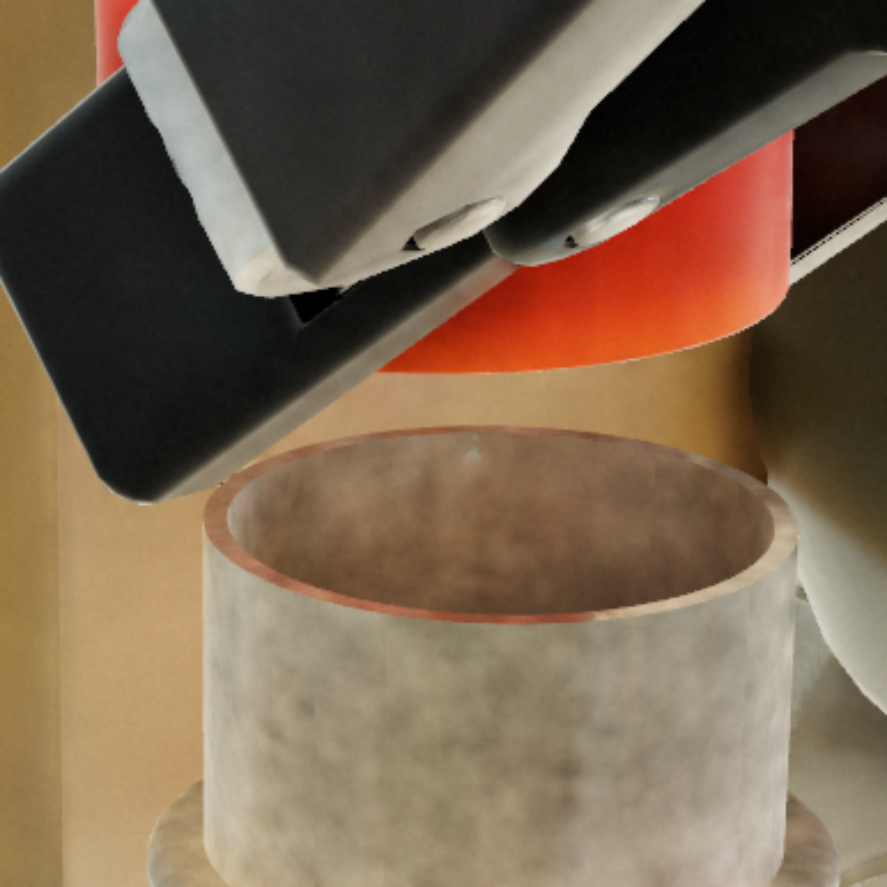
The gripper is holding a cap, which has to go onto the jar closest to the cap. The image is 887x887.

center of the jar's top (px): [501, 518]
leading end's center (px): [447, 283]
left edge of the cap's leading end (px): [104, 282]
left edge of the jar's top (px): [200, 512]
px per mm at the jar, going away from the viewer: 5.3
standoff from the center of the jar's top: 15.0 mm
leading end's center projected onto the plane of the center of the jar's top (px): [443, 511]

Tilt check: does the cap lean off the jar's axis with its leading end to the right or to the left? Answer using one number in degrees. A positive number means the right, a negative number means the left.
+1

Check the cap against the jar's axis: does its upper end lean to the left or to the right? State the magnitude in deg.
left, 1°

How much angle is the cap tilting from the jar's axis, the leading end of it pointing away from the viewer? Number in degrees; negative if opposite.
-2

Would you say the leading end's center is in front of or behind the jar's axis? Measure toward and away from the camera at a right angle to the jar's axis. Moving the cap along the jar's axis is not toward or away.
behind

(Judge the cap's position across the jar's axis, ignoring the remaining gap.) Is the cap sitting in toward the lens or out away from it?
out
